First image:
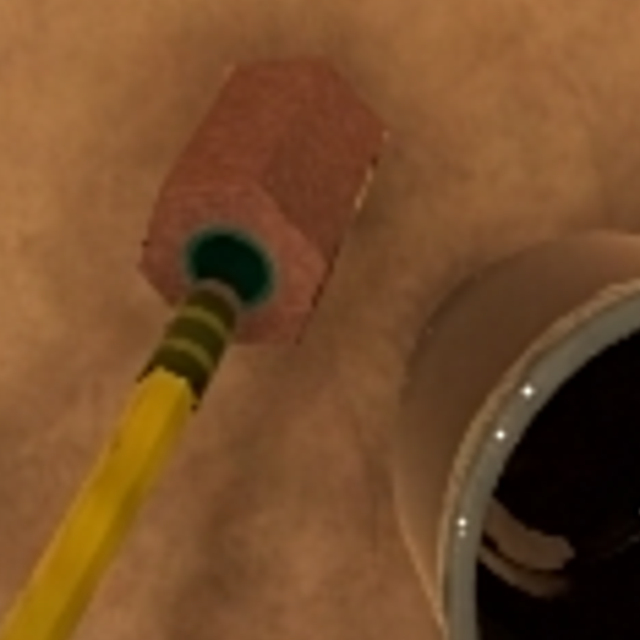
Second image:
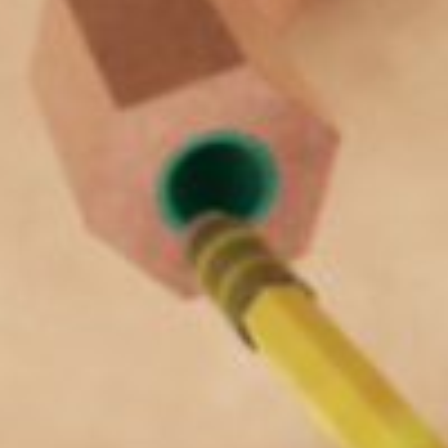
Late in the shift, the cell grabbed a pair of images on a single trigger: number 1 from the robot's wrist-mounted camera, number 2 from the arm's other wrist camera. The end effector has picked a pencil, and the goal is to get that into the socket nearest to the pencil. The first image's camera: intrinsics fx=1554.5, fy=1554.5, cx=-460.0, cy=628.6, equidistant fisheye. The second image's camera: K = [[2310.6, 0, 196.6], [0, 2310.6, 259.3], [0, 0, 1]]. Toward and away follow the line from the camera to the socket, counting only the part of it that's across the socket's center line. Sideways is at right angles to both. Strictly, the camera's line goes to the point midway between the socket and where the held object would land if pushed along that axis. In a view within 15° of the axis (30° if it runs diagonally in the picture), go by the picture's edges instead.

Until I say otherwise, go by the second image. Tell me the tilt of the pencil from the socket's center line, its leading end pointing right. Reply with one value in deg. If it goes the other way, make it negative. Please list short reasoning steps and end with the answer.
Leading end at [207, 235]
30 mm back along its center line: [333, 379]
If it were straight, that would be at [288, 398]
The difference has a component of 48.9 px right
At about 11.49 px/mm, that's 48.9 / 11.49 = 4.3 mm
Its tail end leans asin(4.3 / 30) = 8° that way, so its leading end points left
Final answer: -8

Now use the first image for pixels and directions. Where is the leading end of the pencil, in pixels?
[219, 294]

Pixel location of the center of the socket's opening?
[229, 268]

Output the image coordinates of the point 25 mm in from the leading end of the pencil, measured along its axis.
[145, 434]

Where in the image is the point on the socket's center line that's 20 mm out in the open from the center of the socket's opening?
[181, 356]

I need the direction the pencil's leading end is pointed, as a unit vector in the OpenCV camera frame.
[0.57, -0.76, 0.32]

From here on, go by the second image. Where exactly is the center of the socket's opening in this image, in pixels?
[216, 186]

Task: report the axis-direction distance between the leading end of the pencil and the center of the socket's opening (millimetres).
9.8

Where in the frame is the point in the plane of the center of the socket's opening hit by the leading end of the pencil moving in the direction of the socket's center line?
[185, 190]

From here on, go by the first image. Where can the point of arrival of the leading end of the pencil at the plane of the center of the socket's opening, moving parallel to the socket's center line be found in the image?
[241, 253]
